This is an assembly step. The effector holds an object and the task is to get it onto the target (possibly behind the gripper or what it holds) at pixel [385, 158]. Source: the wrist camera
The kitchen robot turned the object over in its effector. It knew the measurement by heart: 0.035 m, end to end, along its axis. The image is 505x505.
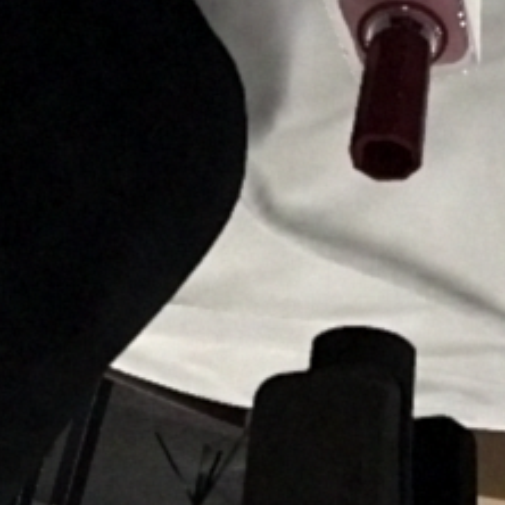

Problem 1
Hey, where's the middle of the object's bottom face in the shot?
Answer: (363, 348)
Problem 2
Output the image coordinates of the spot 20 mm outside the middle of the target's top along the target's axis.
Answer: (371, 257)
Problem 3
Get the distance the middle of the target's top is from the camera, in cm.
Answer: 12.9 cm
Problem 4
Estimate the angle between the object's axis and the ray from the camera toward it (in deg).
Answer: 64°
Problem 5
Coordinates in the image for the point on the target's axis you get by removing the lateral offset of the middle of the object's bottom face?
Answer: (365, 309)
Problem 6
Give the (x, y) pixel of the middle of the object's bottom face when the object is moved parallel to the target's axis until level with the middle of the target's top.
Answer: (382, 205)
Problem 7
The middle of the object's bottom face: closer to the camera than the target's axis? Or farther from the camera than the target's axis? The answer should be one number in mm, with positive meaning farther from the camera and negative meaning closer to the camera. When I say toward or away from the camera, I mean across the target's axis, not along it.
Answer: 13
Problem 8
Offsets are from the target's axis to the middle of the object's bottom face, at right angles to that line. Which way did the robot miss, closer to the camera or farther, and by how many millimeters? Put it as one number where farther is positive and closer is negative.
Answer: +13 mm
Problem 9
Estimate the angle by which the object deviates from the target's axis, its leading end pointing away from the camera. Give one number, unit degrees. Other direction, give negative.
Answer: 0
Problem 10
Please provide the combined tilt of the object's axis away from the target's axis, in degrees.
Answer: 2°
